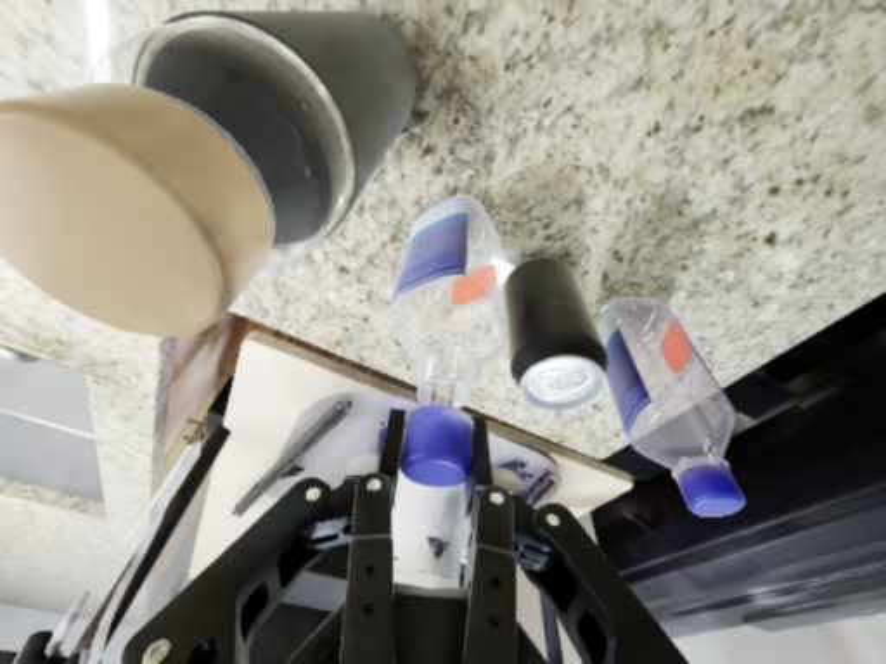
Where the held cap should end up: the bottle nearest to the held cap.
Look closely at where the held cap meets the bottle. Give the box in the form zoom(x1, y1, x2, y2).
zoom(370, 340, 550, 520)
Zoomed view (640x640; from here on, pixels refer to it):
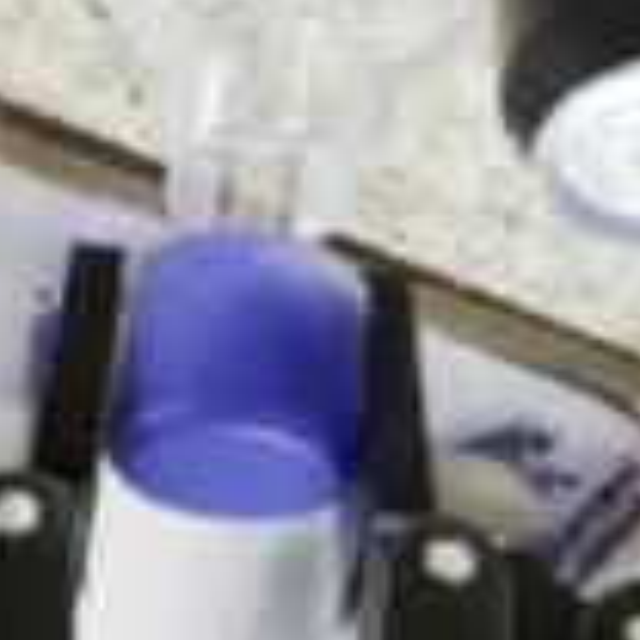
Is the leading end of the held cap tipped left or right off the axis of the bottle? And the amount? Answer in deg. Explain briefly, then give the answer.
Leading end at [247, 295]
20 mm back along its center line: [233, 449]
If it were straight, that would be at [234, 442]
The difference has a component of 0.7 px left
At about 8.74 px/mm, that's 0.7 / 8.74 = 0.1 mm
Its rear end leans asin(0.1 / 20) = 0° that way
Answer: 0 degrees
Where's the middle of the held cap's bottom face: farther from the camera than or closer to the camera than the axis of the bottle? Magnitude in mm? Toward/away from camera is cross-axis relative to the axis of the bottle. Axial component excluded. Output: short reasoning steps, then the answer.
Leading end at [247, 295], bottle at [257, 195]
Gap along the axis ≈ 16.6 mm
Pushed straight on, it lands at [256, 192]
Its miss has a component of 3.0 px closer to the camera
Scale that way ≈ 4.77 px/mm
Offset = 3.0 / 4.77 = 0.6 mm
Answer: Closer, 0.6 mm
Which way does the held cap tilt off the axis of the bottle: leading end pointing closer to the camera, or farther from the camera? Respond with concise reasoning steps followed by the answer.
Leading end at [247, 295]
20 mm back along its center line: [233, 449]
If it were straight, that would be at [234, 442]
The difference has a component of 8.0 px farther from the camera
At about 4.52 px/mm, that's 8.0 / 4.52 = 1.8 mm
Its rear end leans asin(1.8 / 20) = 5° that way, so its leading end points closer to the camera
Answer: Closer
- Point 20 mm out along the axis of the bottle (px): [246, 321]
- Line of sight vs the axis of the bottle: 51 degrees
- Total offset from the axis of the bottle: 0.7 mm
